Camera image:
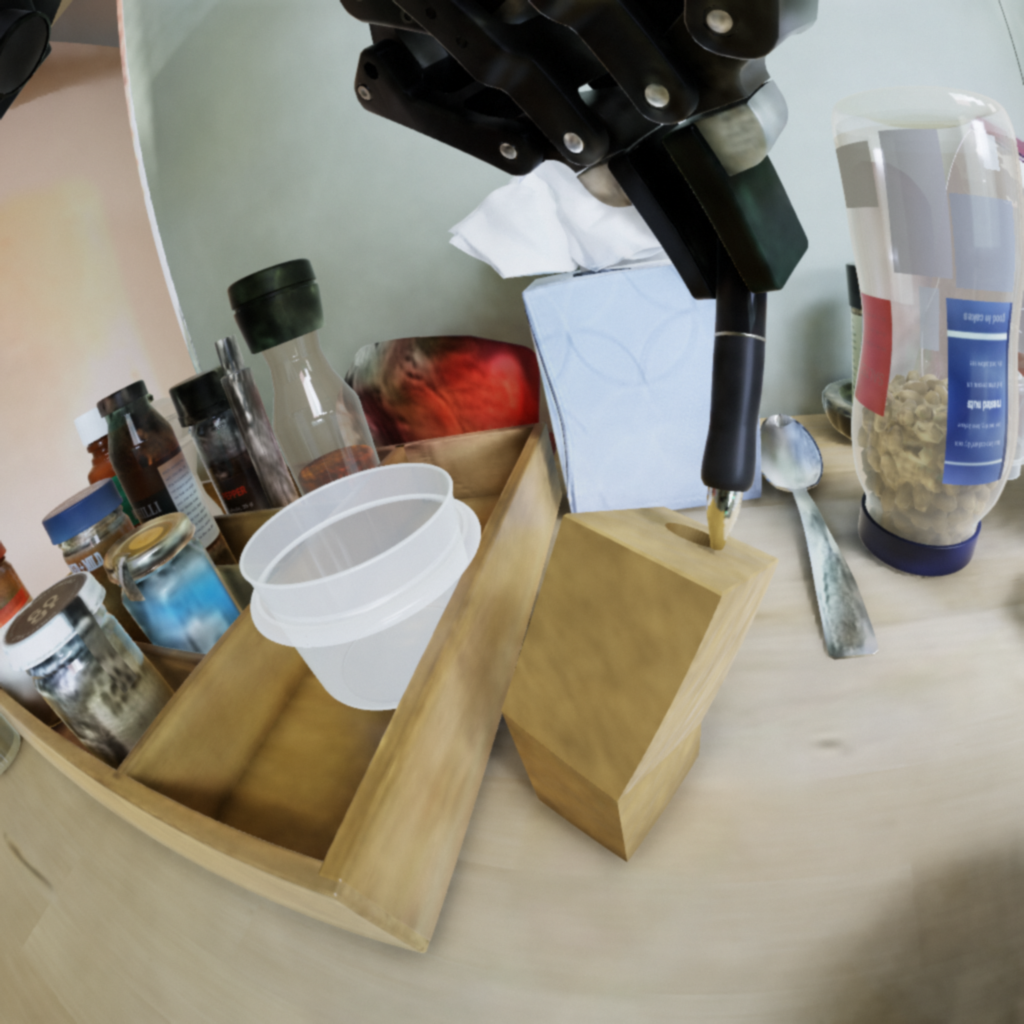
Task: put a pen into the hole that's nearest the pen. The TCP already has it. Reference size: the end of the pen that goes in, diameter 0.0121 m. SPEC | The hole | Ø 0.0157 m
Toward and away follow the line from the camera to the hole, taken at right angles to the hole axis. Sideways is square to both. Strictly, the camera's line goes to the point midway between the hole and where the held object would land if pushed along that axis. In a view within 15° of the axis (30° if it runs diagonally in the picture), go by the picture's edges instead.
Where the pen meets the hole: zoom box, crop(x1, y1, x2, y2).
crop(580, 300, 870, 590)
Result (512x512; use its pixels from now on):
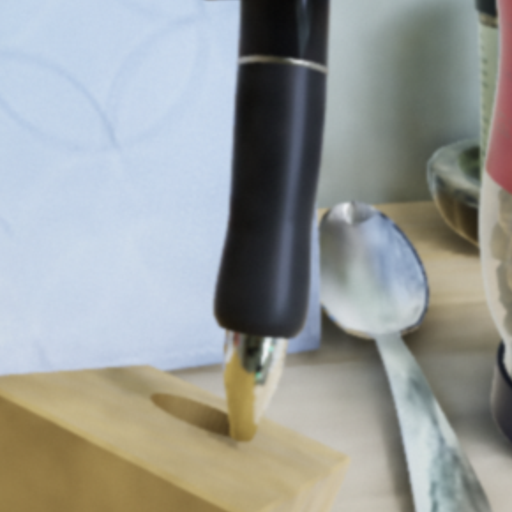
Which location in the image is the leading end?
x=241, y=439
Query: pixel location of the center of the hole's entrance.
x=202, y=415
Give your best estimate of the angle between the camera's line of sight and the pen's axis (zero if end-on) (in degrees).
76 degrees
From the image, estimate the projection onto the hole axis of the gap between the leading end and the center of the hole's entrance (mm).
1.2 mm
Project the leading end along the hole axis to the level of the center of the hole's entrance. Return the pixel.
x=237, y=447
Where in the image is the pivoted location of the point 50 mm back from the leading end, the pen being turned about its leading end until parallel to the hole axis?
x=362, y=59
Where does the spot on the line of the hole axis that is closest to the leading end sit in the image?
x=205, y=407
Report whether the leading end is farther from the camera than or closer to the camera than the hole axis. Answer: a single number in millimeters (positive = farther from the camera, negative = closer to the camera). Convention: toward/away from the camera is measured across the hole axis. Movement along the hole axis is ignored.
-10.4
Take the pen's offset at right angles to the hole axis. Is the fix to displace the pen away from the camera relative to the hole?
Yes
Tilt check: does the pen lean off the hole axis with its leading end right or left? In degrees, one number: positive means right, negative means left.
12
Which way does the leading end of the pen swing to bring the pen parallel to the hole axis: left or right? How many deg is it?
left, 12 degrees
